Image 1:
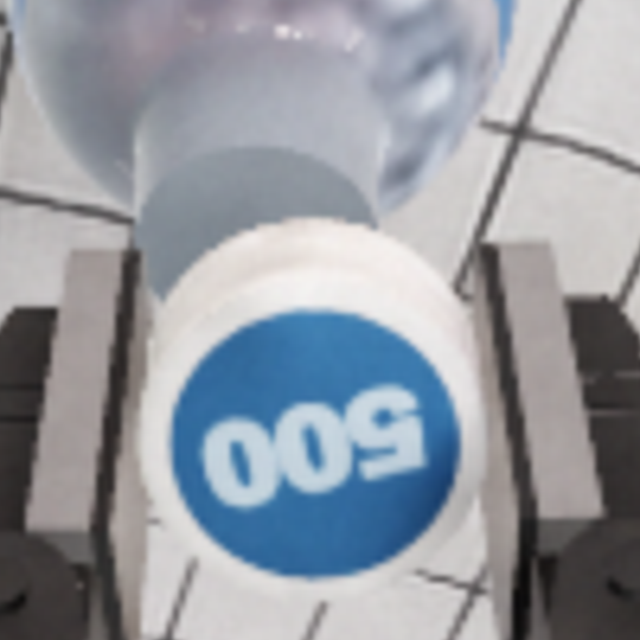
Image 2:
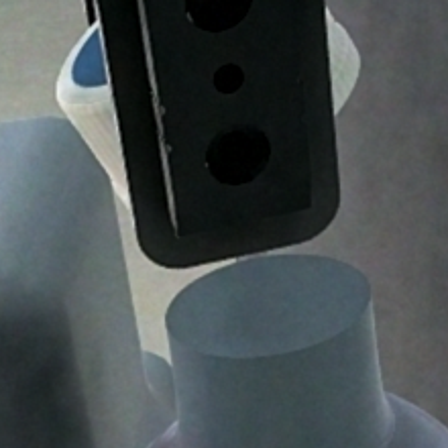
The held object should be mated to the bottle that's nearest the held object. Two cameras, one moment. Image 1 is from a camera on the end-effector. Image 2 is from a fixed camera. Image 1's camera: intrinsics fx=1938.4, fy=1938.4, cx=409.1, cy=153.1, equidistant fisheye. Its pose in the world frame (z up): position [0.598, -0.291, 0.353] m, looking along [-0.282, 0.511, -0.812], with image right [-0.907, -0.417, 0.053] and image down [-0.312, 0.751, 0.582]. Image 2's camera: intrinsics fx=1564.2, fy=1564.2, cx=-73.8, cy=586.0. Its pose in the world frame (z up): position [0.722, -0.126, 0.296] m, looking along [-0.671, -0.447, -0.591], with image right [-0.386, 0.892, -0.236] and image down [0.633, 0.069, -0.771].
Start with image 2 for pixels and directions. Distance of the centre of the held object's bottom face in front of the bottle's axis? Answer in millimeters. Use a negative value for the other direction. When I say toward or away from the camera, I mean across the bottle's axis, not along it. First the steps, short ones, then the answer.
Image 2: leading end at (238, 130), bottle at (266, 303)
Image 1: leading end at (312, 381), bottle at (257, 246)
Let g be the gap along the axis, d the offset away from image 2's camera, and s the offset to the right in image 2
s ≈ -0.7 mm
In image 2 it looks 20.6 mm out along the axis: 0.88 g + 0.48 d = 20.6
In image 1 it looks 5.3 mm across the axis (right is positive): 1.0 d - 0.07 s = 5.3
Solving: g = 20.5 mm, d = 5.3 mm
Answer: -5.3
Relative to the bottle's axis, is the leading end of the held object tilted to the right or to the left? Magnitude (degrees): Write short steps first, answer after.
Leading end at (238, 130)
10 mm back along its center line: (195, 62)
If it were straight, that would be at (228, 47)
The difference has a component of 34.7 px to the left
At about 8.93 px/mm, that's 34.7 / 8.93 = 3.9 mm
Its back end leans asin(3.9 / 10) = 23° that way, so its leading end points to the right
Answer: Right, 23 degrees
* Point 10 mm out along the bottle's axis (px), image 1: (256, 309)
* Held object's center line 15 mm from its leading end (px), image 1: (314, 438)
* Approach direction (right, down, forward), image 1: [-0.05, -0.58, 0.81]
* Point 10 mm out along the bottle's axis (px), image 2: (257, 230)
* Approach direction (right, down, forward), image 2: [0.24, 0.77, 0.59]
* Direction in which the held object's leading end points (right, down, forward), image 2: [0.60, 0.64, 0.49]
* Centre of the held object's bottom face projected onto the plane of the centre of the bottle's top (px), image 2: (257, 284)
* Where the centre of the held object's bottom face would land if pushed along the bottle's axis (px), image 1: (309, 244)
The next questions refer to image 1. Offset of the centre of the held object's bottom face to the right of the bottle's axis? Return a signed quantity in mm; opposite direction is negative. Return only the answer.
5.3
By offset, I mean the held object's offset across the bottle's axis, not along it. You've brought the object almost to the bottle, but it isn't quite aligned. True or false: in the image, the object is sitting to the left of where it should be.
False
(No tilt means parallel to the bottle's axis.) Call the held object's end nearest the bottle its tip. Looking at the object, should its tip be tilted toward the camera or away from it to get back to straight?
toward
